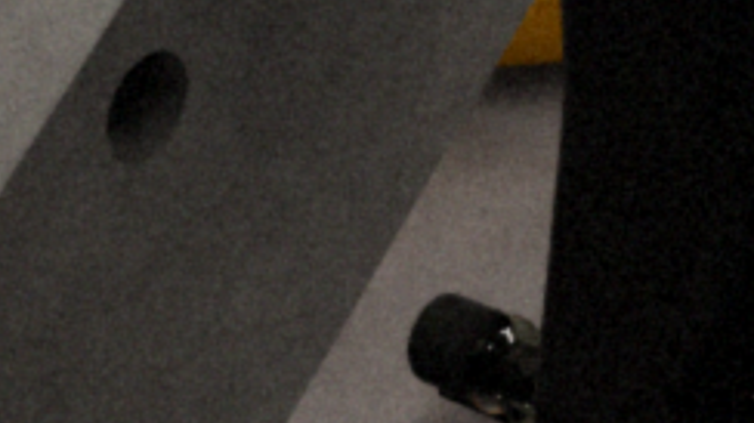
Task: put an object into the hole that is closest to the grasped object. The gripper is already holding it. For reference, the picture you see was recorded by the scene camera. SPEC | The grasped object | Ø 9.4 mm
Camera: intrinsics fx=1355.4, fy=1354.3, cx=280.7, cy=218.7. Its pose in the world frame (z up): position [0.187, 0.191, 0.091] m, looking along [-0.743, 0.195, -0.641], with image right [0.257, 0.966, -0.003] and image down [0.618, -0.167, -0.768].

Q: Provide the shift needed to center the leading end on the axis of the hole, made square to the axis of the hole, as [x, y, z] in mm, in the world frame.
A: [-0.8, 1.0, 8.8]
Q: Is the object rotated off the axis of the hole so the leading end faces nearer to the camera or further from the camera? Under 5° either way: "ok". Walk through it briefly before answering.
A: Leading end at (430, 334)
10 mm back along its center line: (534, 376)
If it were straight, that would be at (536, 387)
The difference has a component of 5.1 px nearer to the camera
At about 3.43 px/mm, that's 5.1 / 3.43 = 1.5 mm
Its tail end leans asin(1.5 / 10) = 9° that way, so its leading end points further from the camera
So: Further
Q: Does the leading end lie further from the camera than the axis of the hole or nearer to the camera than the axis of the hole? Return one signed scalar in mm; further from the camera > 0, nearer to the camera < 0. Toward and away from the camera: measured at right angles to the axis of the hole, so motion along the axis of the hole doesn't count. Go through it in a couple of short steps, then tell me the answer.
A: Leading end at (430, 334), hole at (148, 108)
Gap along the axis ≈ 31.9 mm
Pushed straight in, it lands at (145, 190)
Its miss has a component of 33.5 px further from the camera
Scale that way ≈ 6.1 px/mm
Offset = 33.5 / 6.1 = 5.5 mm
So: +5.5
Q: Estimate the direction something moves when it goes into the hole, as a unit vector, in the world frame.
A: [-0.79, -0.61, 0.00]
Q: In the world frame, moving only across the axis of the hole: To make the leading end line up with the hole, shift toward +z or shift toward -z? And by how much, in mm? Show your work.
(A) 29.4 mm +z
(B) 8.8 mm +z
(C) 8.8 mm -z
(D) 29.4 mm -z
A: Move toward the bottom of the picture ≈ -7.0 mm, along [0.44, -0.57, -0.69]
Move further from the camera ≈ -5.5 mm, along [-0.42, 0.55, -0.72]
z: -7.0 × -0.69 + -5.5 × -0.72 = 8.8 mm
So: B
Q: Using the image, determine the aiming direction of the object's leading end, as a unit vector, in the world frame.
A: [-0.81, -0.56, -0.16]
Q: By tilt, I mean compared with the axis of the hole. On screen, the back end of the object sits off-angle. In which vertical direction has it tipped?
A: Up
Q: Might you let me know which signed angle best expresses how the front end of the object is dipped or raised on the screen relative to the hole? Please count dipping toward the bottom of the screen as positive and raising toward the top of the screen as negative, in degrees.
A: +4°
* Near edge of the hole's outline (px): (115, 90)
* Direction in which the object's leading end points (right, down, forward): [-0.75, -0.29, 0.59]
